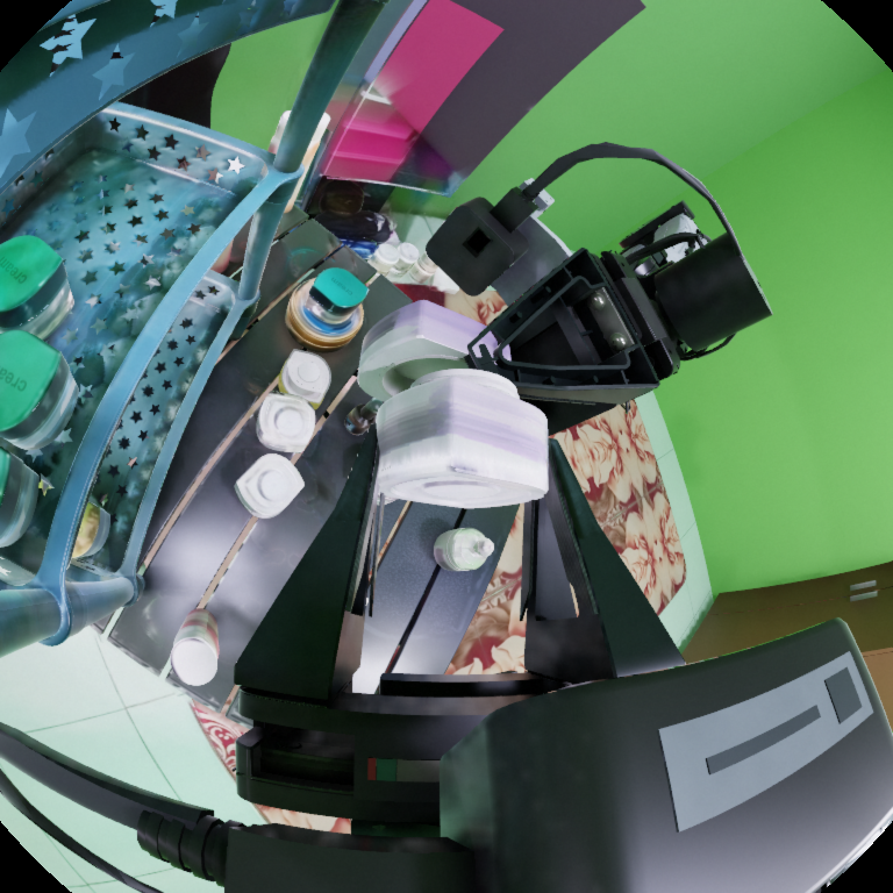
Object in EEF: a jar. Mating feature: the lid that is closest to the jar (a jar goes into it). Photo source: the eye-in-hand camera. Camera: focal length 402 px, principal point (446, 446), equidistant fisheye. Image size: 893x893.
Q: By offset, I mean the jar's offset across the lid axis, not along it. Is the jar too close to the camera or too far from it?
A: Too close
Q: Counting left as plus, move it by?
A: 9.6 mm
